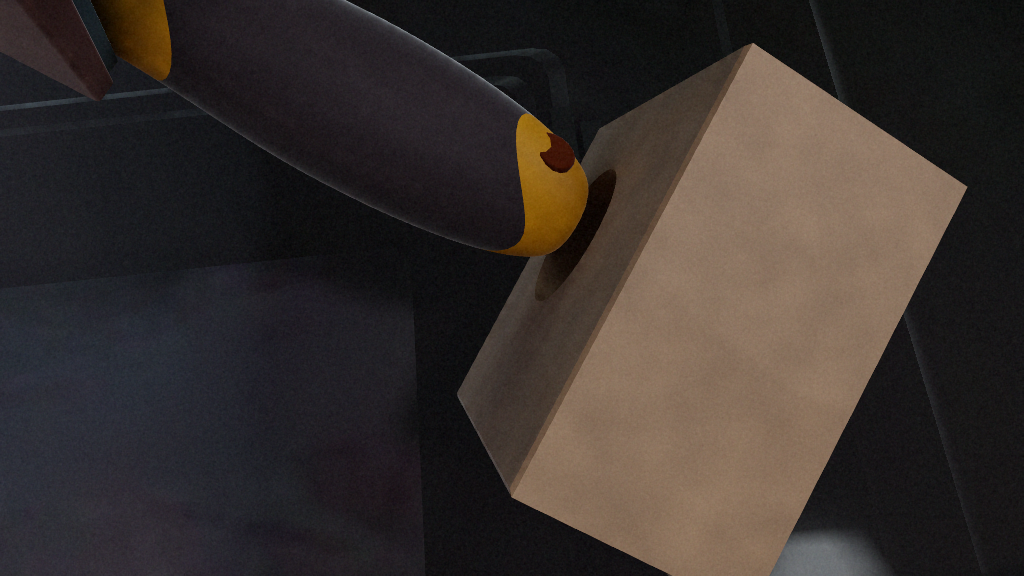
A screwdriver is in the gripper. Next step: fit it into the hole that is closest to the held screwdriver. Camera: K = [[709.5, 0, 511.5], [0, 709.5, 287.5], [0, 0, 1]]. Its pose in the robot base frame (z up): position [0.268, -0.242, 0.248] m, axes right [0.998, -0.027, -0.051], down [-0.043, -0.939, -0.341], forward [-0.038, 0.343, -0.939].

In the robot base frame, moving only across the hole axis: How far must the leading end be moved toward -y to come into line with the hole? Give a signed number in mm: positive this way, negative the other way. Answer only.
1.1
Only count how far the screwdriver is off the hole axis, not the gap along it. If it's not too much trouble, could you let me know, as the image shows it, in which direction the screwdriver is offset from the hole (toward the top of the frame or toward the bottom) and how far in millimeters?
Toward the top of the frame, 2.3 mm
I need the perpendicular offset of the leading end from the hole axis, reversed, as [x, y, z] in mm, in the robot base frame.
[-1.4, -1.1, -2.0]
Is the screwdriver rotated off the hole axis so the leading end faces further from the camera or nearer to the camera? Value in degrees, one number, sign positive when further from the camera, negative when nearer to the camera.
0.9
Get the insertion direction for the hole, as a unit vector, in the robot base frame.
[0.83, -0.41, -0.38]
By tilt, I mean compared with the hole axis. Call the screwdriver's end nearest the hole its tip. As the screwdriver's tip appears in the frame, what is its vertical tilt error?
Tip tilted up
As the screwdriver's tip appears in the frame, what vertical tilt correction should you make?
Tip tilted down
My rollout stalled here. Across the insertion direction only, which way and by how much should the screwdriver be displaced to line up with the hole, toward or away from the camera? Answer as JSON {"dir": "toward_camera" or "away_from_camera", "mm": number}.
{"dir": "away_from_camera", "mm": 1.3}
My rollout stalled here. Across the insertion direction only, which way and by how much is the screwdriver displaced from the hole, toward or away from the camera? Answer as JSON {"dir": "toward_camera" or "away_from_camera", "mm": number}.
{"dir": "toward_camera", "mm": 1.3}
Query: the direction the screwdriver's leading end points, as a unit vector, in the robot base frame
[0.85, -0.37, -0.38]
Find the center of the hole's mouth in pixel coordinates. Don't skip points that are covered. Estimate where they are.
(573, 235)
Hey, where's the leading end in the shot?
(574, 221)
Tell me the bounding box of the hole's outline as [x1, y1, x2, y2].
[534, 169, 616, 301]
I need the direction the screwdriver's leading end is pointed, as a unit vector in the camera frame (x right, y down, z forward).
[0.87, 0.44, 0.19]
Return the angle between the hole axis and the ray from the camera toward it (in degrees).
77.2°
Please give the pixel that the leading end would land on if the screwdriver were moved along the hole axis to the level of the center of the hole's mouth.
(581, 225)
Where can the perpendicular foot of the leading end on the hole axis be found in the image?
(566, 231)
